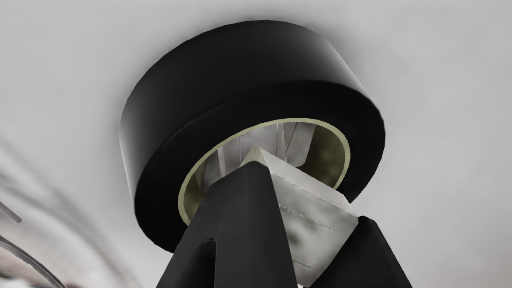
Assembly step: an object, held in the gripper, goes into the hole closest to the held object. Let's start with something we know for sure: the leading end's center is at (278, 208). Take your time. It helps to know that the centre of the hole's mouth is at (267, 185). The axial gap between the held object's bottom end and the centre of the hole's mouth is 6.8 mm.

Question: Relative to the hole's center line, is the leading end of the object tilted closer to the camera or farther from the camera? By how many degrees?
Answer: 15° farther

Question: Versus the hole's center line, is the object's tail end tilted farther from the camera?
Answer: no

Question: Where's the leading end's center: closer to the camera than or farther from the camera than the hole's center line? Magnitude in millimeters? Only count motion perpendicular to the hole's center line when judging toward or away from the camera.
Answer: 0 mm
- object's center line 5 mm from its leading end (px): (285, 224)
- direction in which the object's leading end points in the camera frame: [-0.25, -0.52, 0.82]
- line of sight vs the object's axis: 43°
